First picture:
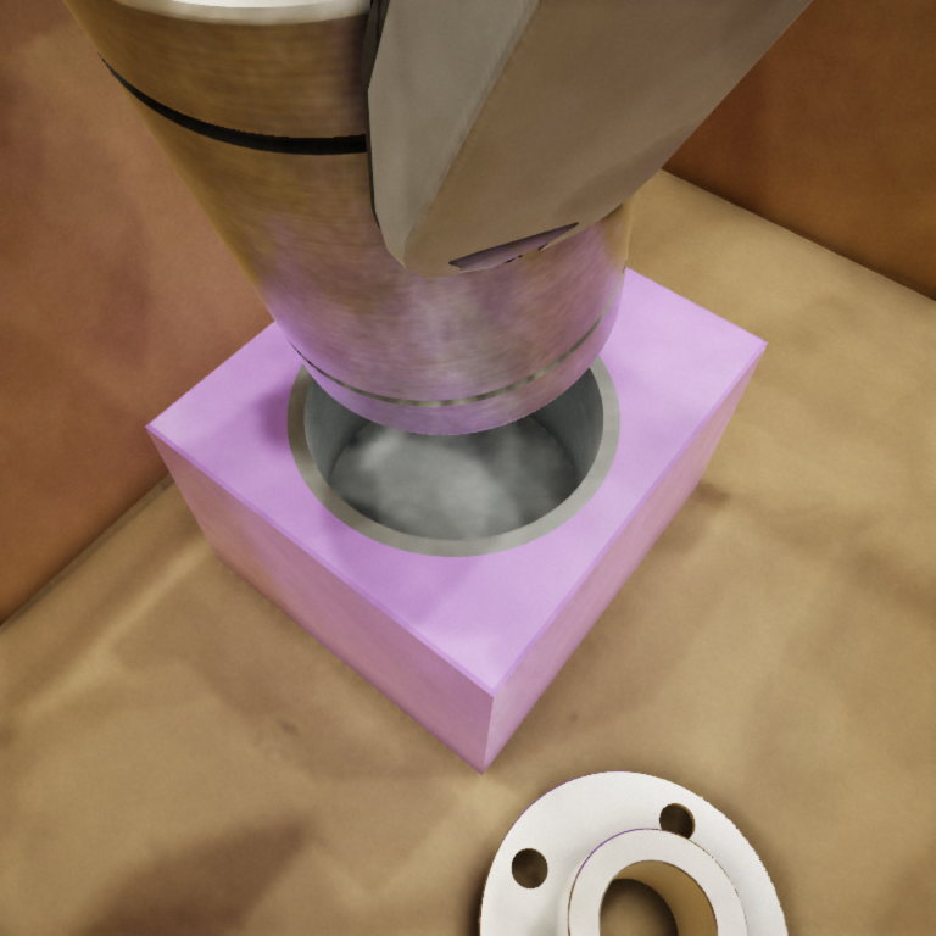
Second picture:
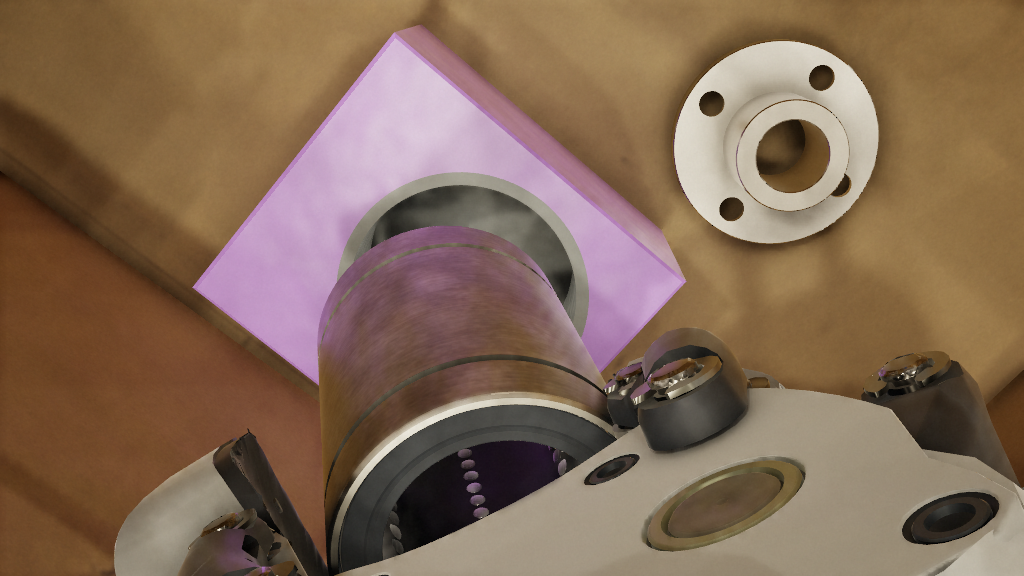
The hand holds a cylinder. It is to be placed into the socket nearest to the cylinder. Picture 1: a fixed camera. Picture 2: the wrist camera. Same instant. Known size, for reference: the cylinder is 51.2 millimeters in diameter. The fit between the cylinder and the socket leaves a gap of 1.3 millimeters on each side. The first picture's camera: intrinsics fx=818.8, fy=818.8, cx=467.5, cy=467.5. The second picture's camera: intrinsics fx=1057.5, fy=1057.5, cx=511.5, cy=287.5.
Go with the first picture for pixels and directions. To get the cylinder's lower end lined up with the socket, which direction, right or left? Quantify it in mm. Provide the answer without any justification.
0.6 mm right

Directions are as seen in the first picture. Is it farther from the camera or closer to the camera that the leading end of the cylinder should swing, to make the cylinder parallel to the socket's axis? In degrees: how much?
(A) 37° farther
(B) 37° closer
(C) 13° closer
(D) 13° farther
C

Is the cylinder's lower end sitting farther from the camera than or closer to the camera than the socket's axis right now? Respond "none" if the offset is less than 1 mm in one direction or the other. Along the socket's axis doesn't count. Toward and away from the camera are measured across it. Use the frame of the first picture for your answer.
Farther

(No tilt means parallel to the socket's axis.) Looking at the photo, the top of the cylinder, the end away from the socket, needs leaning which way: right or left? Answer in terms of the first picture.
right

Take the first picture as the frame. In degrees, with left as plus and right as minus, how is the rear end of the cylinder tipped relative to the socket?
+7°
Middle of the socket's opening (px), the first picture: x=454, y=406
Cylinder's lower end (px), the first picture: x=451, y=279
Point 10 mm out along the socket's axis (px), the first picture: x=454, y=371
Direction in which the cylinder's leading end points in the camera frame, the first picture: [0.11, 0.33, 0.94]
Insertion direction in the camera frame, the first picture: [-0.02, 0.53, 0.85]
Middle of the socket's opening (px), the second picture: x=462, y=297
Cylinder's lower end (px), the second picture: x=441, y=339
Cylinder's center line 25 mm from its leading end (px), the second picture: x=458, y=397
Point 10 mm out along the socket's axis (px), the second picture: x=459, y=309
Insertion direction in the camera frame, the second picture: [0.03, -0.27, 0.96]
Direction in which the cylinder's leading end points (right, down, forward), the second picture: [-0.19, -0.40, 0.90]
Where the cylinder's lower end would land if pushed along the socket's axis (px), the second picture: x=453, y=299
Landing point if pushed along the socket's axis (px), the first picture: x=451, y=397
